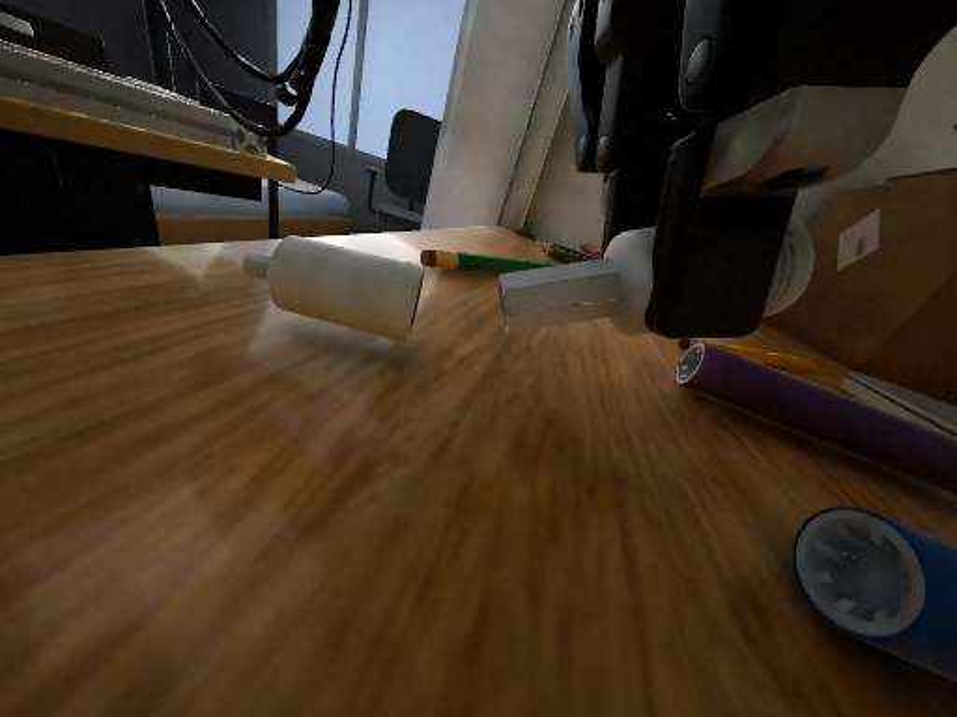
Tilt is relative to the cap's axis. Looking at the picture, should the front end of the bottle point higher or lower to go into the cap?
higher
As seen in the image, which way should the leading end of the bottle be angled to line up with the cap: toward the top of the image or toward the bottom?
top
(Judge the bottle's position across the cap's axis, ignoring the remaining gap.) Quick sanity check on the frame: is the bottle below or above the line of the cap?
Above
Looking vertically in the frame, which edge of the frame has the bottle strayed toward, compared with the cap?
The top edge
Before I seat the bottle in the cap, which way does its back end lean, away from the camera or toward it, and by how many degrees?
Toward the camera, by 7 degrees.
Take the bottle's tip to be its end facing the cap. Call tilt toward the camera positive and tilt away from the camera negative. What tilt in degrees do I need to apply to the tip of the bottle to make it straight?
+7°
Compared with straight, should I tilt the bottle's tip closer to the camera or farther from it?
Closer to the camera.
